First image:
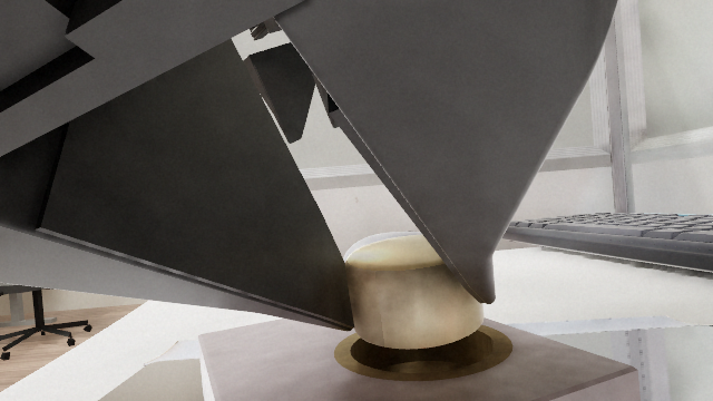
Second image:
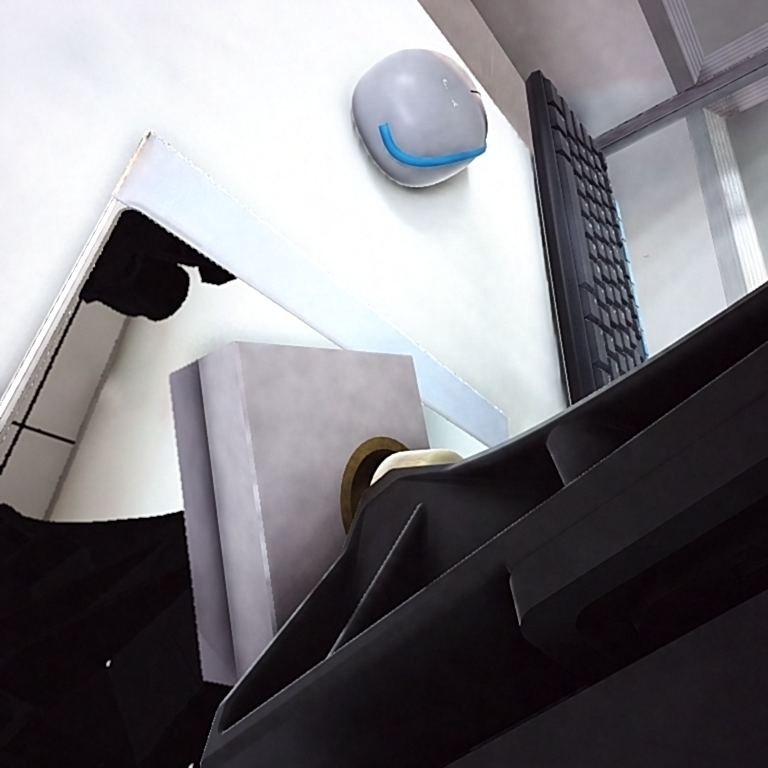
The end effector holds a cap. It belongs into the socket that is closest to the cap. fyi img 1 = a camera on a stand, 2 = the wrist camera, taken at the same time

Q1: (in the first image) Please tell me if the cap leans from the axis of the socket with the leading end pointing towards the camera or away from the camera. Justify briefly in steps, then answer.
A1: If it were straight, the cap would be seen about 74° from end-on
It's seen about 67° from end-on
Its rear end leans 74 - 67 = 7° towards the camera, so its leading end points away from the camera
Answer: Away
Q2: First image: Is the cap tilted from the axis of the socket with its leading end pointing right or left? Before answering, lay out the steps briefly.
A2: Leading end at (417, 319)
10 mm back along its center line: (412, 277)
If it were straight, that would be at (414, 276)
The difference has a component of 1.6 px left
At about 4.35 px/mm, that's 1.6 / 4.35 = 0.4 mm
Its rear end leans asin(0.4 / 10) = 2° that way, so its leading end points right
Answer: Right
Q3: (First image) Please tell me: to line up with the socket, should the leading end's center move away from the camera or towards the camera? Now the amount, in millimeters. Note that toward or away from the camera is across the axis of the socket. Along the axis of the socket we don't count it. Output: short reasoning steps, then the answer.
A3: The first image: leading end at (417, 319), socket at (420, 344)
The second image: leading end at (405, 503), socket at (390, 504)
Let g be the gap along the axis, d the offset away from the first image's camera, and s the offset to the right in the first image
s ≈ -0.2 mm
In the first image it looks 5.6 mm out along the axis: 0.95 g + 0.32 d = 5.6
In the second image it looks 0.5 mm across the axis (down is positive): -0.9 d + 0.43 s = 0.5
Solving: g = 6.1 mm, d = -0.7 mm
Answer: 0.7 mm away
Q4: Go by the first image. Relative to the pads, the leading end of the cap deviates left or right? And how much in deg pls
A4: 11° left
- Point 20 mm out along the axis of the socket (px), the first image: (413, 259)
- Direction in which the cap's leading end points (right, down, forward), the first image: [0.14, 0.98, 0.13]
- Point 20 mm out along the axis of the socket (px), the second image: (444, 497)
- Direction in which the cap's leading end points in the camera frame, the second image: [-0.68, 0.15, 0.71]
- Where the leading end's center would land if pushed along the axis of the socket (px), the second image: (389, 506)
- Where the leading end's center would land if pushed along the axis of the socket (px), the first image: (420, 345)
